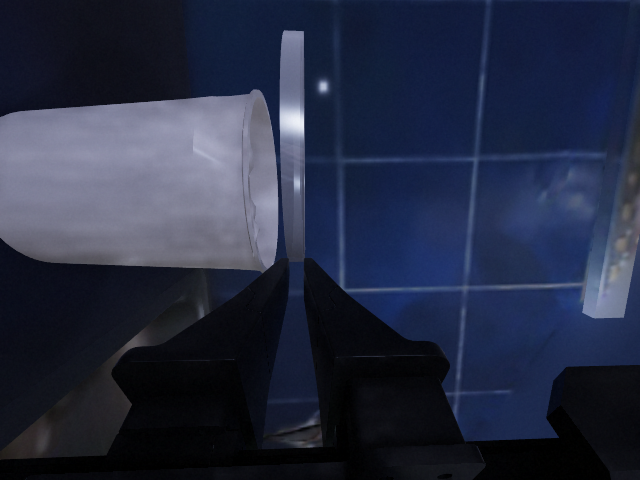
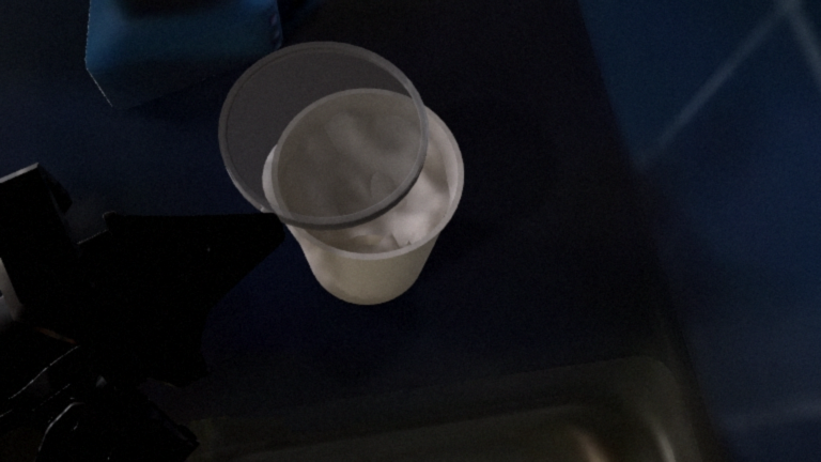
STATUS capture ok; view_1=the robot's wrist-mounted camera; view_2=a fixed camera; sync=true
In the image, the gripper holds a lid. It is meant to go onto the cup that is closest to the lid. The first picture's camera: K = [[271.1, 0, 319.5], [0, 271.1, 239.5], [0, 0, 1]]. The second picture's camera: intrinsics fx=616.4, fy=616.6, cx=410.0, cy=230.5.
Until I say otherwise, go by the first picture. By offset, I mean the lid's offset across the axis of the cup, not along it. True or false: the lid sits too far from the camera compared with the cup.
False
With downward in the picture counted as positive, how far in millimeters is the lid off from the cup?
-16 mm
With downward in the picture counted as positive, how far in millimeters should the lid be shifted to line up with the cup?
+16 mm
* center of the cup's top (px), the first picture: [267, 187]
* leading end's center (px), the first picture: [289, 159]
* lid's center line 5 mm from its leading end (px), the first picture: [298, 159]
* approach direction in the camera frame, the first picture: [-1.00, 0.02, -0.03]
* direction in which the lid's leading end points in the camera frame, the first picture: [-1.00, 0.00, -0.05]
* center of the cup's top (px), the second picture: [368, 168]
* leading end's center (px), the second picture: [326, 135]
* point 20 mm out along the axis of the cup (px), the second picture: [369, 152]
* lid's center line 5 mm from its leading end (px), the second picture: [325, 130]
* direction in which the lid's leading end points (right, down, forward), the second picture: [-0.09, 0.36, 0.93]
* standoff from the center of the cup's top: 16 mm
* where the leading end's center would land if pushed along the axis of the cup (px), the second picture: [327, 149]
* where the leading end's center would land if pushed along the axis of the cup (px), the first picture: [260, 159]
